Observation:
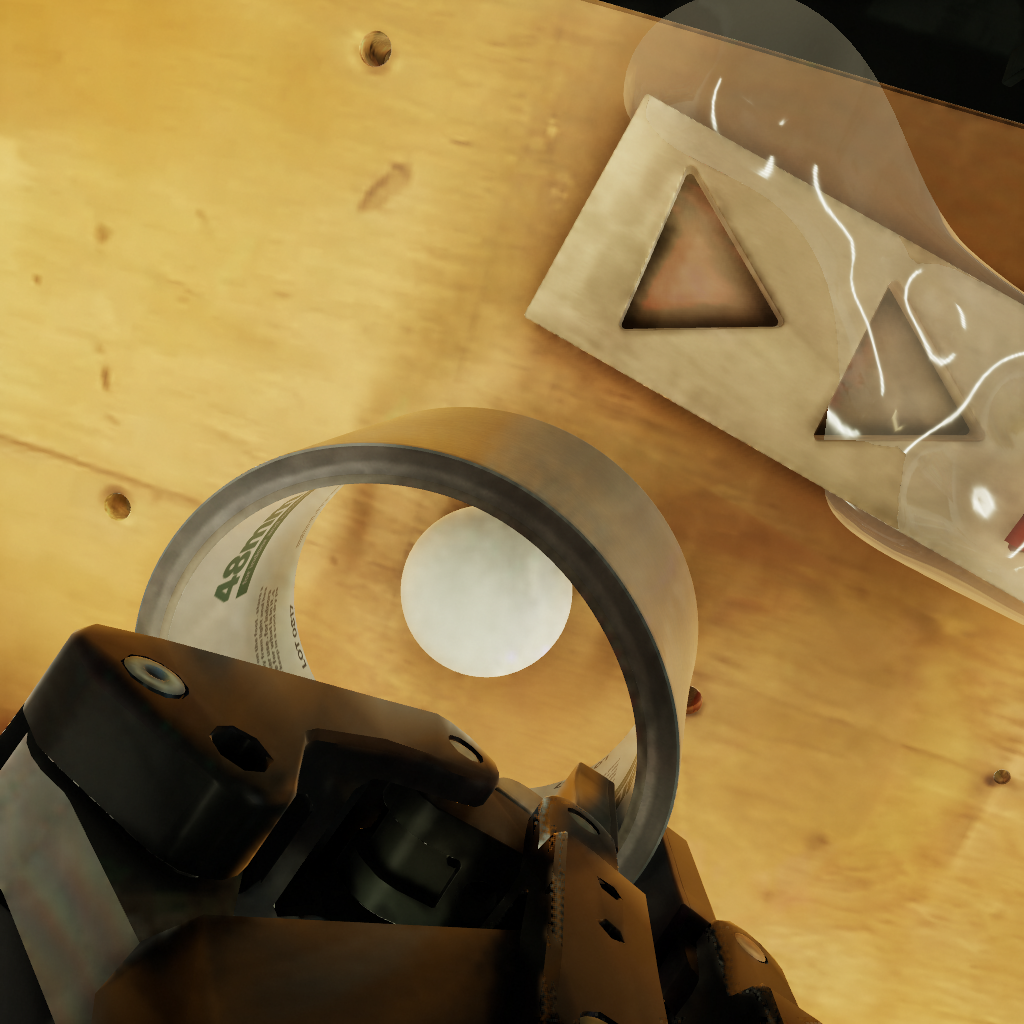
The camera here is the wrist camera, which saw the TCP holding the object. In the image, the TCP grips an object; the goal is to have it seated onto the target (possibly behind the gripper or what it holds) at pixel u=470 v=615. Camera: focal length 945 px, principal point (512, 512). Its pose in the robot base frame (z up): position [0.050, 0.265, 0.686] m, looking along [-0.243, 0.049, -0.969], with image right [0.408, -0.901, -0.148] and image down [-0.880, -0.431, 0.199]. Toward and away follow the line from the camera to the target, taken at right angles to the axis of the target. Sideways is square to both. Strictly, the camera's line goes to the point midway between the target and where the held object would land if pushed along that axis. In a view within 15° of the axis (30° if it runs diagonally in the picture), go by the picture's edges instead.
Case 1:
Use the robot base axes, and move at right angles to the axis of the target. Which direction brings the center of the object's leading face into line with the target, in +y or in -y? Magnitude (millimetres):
0 mm
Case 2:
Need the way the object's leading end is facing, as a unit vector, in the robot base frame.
[0.06, -0.08, -0.99]
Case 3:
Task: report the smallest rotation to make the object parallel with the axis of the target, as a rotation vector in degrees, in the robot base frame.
[5, 3, 0]
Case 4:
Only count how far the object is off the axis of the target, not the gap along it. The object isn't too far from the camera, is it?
No, it isn't.
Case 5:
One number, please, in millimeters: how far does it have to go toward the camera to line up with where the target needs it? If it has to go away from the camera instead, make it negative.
-2 mm
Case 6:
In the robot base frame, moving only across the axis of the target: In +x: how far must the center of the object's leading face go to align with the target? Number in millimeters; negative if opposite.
-2
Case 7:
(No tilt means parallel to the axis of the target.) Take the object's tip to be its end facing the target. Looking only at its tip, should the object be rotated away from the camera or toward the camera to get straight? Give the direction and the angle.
Away from the camera, 4°
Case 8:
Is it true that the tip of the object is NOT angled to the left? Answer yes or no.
yes
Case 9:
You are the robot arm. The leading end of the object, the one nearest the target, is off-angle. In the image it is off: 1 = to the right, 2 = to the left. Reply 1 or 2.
1
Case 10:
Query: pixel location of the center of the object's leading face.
(470, 617)
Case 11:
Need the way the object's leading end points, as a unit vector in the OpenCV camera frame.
[0.25, -0.21, 0.94]
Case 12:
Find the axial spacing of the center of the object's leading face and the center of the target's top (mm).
6 mm
